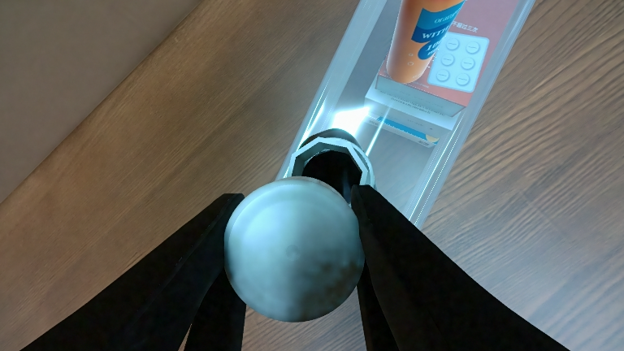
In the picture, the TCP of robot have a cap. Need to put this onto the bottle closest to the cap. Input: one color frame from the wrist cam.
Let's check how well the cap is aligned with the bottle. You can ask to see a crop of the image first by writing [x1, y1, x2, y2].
[160, 51, 460, 351]
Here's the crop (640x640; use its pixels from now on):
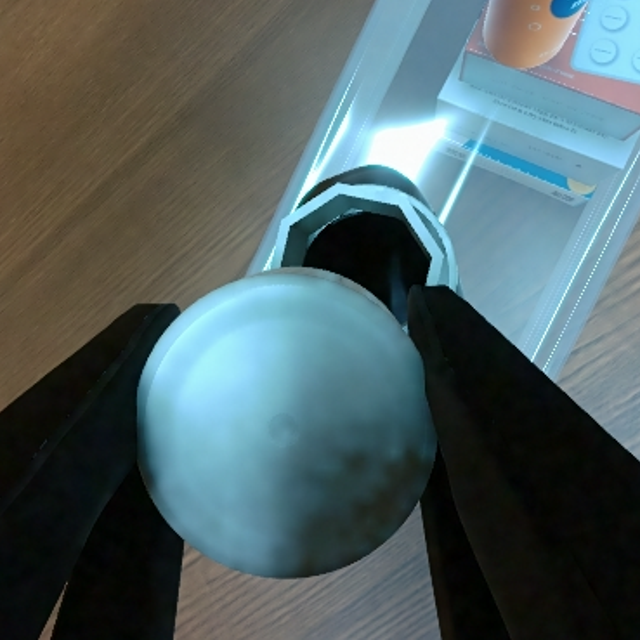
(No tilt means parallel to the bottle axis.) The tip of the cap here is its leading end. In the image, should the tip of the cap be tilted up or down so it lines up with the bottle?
down
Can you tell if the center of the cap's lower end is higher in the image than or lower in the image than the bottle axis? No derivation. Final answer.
Lower
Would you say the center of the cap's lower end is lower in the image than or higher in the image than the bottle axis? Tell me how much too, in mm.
15 mm lower
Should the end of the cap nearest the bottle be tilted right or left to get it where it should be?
right
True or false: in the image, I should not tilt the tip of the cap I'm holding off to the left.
True
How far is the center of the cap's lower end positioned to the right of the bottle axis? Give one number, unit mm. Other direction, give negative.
-6
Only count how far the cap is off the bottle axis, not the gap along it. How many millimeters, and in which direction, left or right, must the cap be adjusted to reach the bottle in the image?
6 mm, right
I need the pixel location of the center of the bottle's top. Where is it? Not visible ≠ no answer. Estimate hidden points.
(352, 270)
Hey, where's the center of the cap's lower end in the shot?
(296, 386)
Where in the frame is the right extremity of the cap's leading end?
(416, 385)
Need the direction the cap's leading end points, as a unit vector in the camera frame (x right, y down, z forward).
[0.02, -0.01, 1.00]
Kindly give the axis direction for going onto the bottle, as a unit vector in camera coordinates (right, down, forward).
[0.19, 0.05, 0.98]
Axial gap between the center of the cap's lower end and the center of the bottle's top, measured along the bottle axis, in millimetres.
Can't tell exactly from nearly end-on: about 0 to 9 mm. A side view would settle it.
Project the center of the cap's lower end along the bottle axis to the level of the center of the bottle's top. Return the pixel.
(307, 378)
